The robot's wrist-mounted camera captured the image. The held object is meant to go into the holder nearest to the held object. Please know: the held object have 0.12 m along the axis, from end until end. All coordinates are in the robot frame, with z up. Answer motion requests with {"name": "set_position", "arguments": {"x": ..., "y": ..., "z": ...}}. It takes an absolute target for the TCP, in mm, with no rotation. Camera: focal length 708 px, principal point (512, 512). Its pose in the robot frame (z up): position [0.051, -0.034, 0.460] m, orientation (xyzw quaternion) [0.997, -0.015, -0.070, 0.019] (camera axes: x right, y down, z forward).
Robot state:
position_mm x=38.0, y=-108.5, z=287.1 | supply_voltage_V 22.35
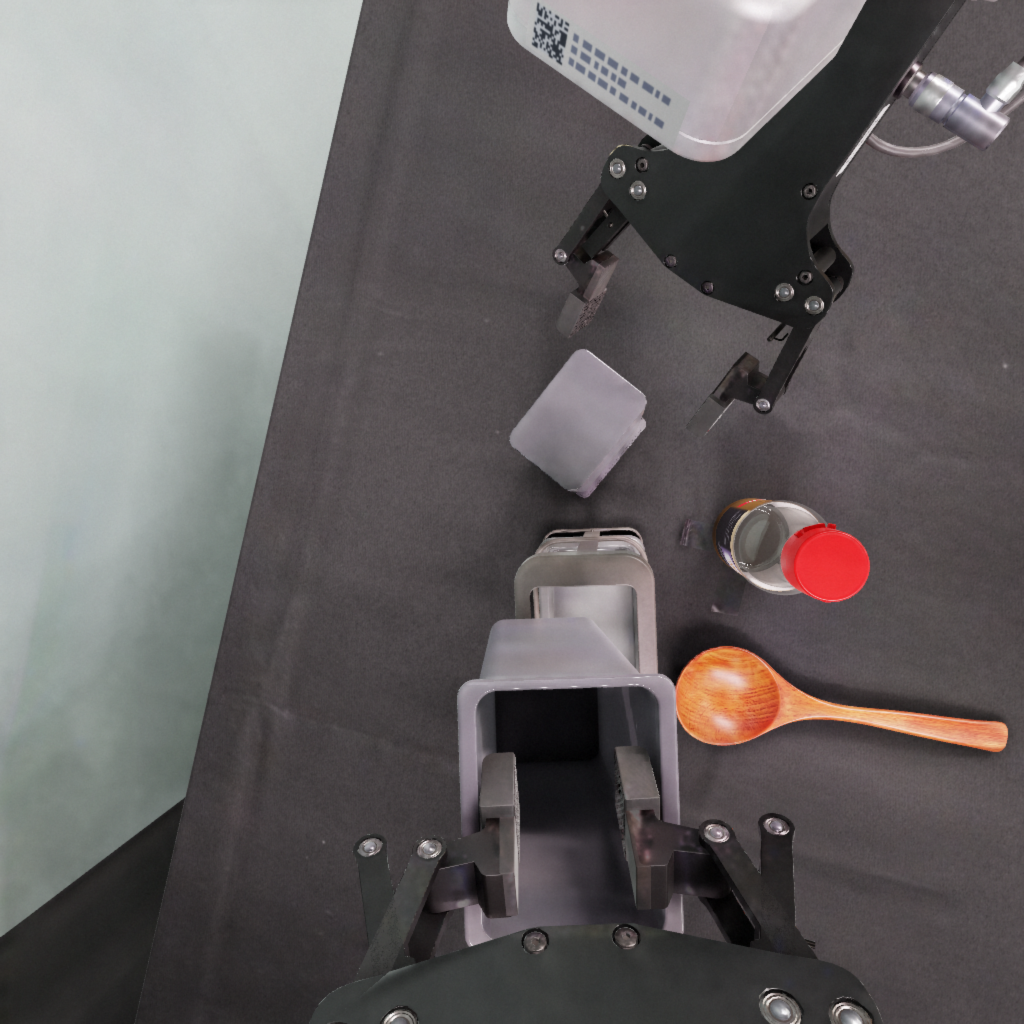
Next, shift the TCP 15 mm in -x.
{"name": "set_position", "arguments": {"x": 23.0, "y": -108.5, "z": 287.1}}
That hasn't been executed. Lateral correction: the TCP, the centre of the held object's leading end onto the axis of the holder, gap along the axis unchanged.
{"name": "set_position", "arguments": {"x": 53.2, "y": -100.4, "z": 287.1}}
